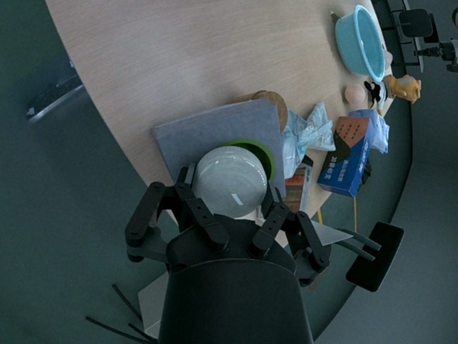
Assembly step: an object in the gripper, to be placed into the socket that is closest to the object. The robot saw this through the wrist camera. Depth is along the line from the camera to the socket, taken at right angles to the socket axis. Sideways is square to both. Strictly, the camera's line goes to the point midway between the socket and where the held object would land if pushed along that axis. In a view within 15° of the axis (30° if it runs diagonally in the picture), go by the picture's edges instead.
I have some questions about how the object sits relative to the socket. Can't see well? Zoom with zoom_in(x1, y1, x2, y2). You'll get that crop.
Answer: zoom_in(180, 90, 330, 240)
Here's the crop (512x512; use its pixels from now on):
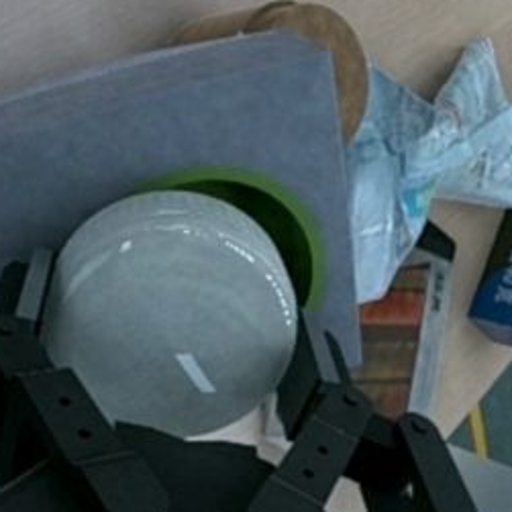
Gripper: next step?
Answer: Tilt the object's rear end 8° right and 6° farther from the camera, pivoting on its leading end. Shift the object 0.0102 m right and 0.0079 m farther from the camera. Then slide it straight in.
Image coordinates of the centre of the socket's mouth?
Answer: x=201, y=291
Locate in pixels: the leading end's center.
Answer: x=169, y=302
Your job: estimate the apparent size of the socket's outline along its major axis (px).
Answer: 238 px
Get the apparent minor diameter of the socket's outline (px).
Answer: 198 px
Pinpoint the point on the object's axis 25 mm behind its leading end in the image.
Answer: x=172, y=348
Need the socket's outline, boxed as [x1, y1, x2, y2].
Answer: [82, 179, 312, 387]
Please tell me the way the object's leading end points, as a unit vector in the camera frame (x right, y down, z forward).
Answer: [-0.03, -0.45, 0.89]
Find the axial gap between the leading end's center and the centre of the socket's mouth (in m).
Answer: 0.0103 m
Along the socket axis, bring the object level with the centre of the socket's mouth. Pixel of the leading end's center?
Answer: x=162, y=285
